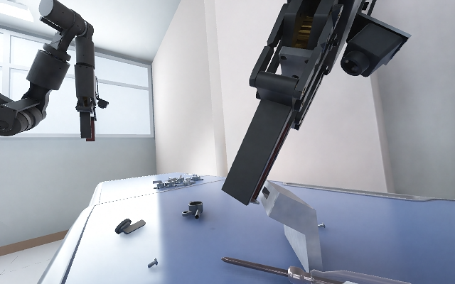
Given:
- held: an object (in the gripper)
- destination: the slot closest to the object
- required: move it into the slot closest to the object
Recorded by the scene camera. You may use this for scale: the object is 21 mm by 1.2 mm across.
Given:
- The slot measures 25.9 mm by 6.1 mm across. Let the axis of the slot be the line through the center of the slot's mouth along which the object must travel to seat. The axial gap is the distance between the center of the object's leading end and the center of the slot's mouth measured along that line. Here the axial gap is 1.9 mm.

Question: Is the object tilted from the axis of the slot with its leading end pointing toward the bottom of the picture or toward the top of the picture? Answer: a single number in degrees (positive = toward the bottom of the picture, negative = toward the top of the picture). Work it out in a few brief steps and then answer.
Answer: Leading end at (259, 203)
10 mm back along its center line: (248, 198)
If it were straight, that would be at (248, 197)
The difference has a component of 0.2 px toward the bottom of the picture
At about 1.27 px/mm, that's 0.2 / 1.27 = 0.2 mm
Its tail end leans asin(0.2 / 10) = 1° that way, so its leading end points toward the top of the picture
Answer: -1
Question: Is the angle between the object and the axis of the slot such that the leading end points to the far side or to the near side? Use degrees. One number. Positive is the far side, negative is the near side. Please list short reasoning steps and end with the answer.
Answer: If it were straight, the object would be seen about 77° from end-on
It's seen about 75° from end-on
Its tail end leans 77 - 75 = 2° to the near side, so its leading end points to the far side
Answer: 2
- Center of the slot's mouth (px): (265, 192)
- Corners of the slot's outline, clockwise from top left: (264, 185), (270, 192), (266, 199), (261, 191)
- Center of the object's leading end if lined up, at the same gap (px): (263, 191)
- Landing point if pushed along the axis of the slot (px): (261, 204)
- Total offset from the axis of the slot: 10.9 mm
